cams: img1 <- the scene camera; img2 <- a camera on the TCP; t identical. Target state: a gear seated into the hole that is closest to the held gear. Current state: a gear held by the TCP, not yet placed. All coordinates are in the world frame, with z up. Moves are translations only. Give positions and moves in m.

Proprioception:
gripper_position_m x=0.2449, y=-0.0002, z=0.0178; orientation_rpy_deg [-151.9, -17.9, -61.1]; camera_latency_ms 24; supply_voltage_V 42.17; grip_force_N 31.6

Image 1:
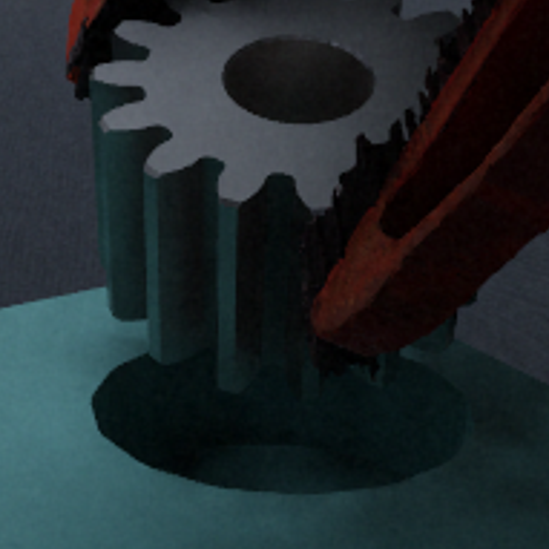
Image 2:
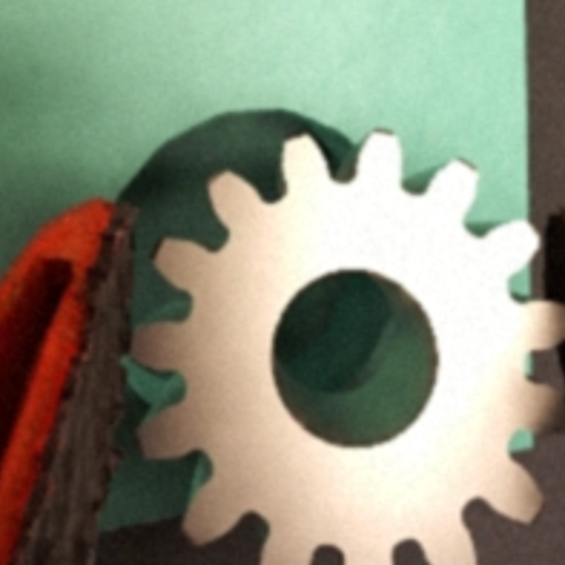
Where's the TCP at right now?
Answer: x=0.2449, y=-0.0002, z=0.0178
